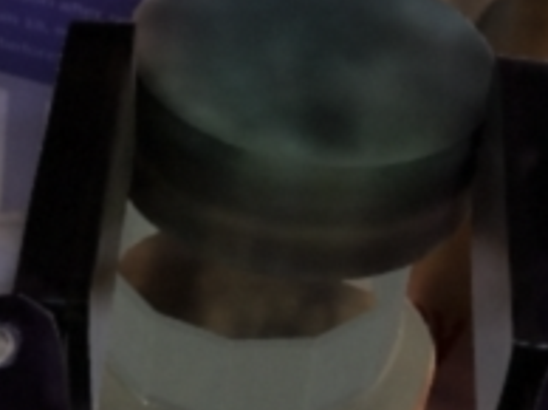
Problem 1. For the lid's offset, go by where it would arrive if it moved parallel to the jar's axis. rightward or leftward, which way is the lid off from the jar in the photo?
rightward
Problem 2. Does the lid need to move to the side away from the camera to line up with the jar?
No
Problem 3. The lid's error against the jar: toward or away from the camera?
Away
